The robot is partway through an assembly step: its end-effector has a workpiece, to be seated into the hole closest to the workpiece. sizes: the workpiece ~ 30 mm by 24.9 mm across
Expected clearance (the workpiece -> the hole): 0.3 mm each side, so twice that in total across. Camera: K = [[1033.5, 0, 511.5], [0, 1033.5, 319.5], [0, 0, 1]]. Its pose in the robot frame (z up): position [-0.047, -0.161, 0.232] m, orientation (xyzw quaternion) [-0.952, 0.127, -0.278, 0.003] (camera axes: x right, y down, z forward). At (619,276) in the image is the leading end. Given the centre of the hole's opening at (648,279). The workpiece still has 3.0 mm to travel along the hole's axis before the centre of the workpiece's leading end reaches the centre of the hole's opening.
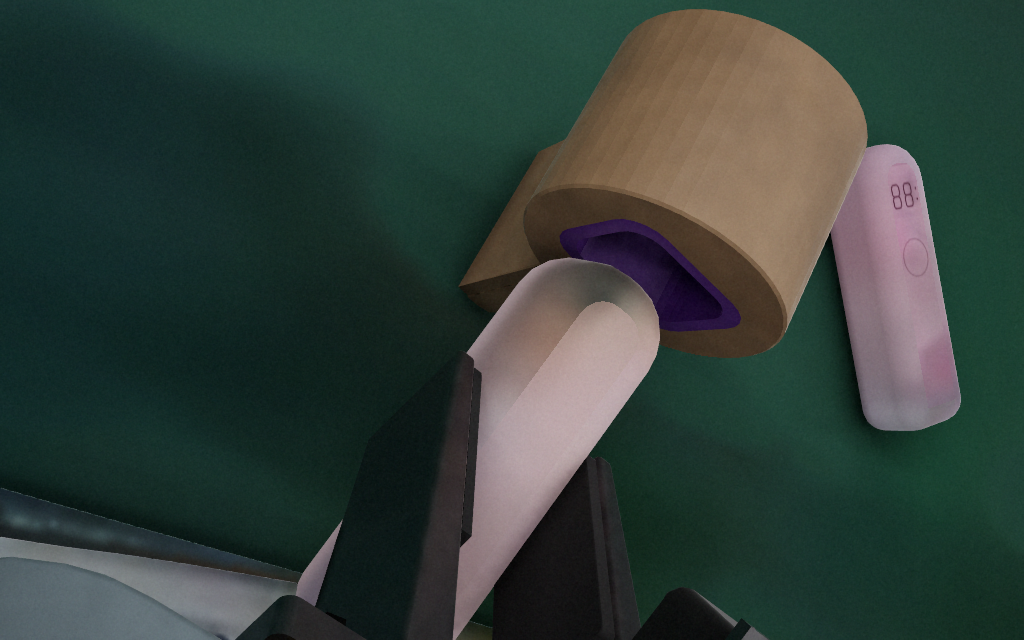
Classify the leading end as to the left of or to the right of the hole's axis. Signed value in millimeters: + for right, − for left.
-5.8
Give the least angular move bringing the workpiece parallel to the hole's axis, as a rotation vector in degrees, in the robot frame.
[-11, 13, 0]
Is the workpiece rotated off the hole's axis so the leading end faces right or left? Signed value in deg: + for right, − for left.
8
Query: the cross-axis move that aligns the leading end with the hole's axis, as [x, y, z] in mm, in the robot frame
[3.5, -4.0, 2.4]
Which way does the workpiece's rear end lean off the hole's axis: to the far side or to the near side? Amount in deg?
far side, 14°
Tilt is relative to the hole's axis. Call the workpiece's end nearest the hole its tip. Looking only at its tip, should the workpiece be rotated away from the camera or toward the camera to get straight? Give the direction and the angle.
Away from the camera, 14°
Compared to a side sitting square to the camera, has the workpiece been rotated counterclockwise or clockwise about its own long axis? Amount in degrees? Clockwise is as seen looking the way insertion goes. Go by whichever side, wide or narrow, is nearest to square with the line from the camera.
clockwise, 23°
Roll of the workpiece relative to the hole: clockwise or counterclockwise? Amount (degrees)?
counterclockwise, 6°
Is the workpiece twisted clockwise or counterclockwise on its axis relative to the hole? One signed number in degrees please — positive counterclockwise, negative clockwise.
6
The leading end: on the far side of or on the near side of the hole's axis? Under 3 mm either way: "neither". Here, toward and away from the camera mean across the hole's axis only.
neither
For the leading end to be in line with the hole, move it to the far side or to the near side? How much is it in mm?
far side, 0.6 mm
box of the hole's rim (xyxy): [576, 231, 722, 322]
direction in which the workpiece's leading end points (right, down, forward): [0.59, -0.80, 0.11]
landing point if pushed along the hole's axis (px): (625,265)
